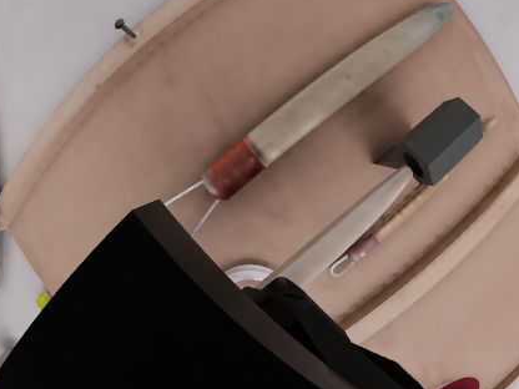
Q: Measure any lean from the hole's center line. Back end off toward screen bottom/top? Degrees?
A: Toward screen bottom, 3°
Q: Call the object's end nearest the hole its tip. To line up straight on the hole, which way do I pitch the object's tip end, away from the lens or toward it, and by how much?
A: Toward the lens, 8°
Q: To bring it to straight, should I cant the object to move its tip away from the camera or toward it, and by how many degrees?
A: Tip toward the camera, 8°
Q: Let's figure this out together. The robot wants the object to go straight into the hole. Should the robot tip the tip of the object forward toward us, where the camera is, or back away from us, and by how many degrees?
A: Forward toward us, 8 degrees.
